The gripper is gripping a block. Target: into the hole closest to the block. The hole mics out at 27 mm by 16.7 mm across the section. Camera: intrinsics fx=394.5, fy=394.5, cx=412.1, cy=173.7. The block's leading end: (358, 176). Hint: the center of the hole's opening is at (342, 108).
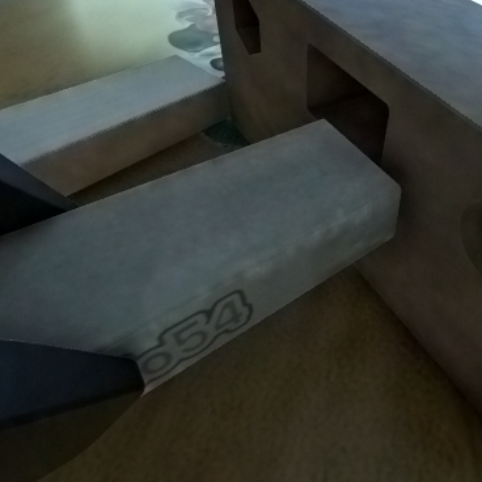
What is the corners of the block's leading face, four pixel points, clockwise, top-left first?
(322, 116), (402, 187), (394, 238), (324, 168)
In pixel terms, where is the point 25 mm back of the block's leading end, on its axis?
(235, 236)
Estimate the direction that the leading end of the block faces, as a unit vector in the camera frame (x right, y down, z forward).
[0.73, -0.39, 0.56]
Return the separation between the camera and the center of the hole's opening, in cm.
8.2 cm
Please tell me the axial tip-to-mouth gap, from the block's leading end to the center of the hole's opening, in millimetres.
3.1
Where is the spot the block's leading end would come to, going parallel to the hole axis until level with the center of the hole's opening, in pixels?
(370, 171)
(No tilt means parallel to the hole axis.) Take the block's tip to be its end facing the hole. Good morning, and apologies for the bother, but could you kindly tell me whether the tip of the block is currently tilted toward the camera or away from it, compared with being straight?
Toward
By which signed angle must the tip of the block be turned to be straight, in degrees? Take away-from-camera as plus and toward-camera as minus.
+2°
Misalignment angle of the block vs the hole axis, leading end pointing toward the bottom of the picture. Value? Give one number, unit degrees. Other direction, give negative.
-3
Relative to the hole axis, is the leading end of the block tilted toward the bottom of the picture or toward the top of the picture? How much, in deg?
3° up
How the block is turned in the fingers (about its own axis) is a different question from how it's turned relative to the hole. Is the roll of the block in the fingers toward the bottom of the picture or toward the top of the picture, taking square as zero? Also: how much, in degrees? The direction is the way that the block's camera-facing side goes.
0°
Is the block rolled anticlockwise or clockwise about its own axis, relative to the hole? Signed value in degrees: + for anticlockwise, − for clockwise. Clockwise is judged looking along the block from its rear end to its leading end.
1
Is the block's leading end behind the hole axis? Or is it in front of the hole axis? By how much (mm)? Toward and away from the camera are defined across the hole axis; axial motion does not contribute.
1.7 mm in front
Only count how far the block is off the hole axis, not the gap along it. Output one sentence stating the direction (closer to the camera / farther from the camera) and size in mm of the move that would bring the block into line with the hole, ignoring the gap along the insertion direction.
Move it 1.7 mm farther from the camera.
